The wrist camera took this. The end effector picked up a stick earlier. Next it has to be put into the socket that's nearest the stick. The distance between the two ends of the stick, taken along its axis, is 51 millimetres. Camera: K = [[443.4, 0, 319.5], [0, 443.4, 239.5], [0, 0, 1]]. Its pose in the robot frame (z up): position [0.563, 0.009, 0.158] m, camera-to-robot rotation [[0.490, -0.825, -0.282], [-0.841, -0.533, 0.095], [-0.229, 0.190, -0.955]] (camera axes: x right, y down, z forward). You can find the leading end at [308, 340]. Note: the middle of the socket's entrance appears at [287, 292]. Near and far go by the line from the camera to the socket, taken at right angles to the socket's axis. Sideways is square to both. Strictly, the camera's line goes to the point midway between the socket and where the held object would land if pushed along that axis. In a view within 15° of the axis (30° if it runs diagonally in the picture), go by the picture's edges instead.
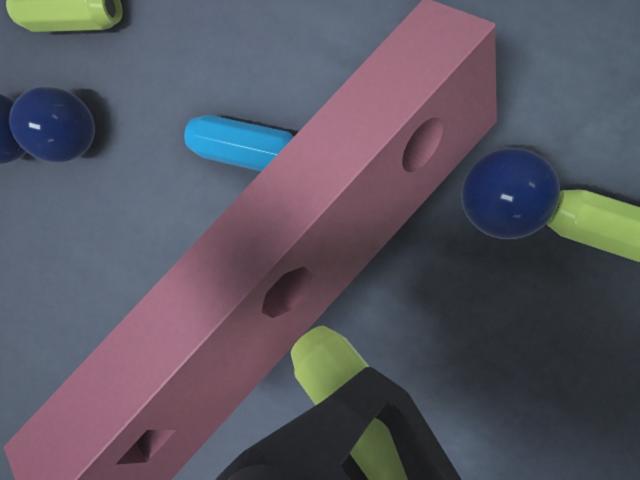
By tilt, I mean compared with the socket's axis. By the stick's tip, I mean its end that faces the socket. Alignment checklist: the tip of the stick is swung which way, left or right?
right

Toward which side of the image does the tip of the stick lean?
Right

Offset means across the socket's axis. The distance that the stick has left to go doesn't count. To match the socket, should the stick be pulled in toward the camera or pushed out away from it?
Pulled in

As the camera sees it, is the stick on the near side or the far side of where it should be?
the far side

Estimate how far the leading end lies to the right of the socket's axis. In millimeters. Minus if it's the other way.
-5.6

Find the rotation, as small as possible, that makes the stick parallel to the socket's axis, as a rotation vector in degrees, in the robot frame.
[0, 3, 5]

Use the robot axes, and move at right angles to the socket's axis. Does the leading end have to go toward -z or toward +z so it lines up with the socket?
+z

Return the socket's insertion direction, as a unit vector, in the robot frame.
[0.00, 0.89, -0.45]

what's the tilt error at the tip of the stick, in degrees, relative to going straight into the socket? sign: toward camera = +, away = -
+3°

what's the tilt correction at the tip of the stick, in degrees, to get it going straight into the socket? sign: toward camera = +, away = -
-3°

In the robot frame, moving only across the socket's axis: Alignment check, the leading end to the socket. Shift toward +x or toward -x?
+x
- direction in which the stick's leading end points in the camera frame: [-0.59, -0.64, 0.49]

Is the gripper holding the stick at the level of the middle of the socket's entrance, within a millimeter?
no
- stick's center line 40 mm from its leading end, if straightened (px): [404, 443]
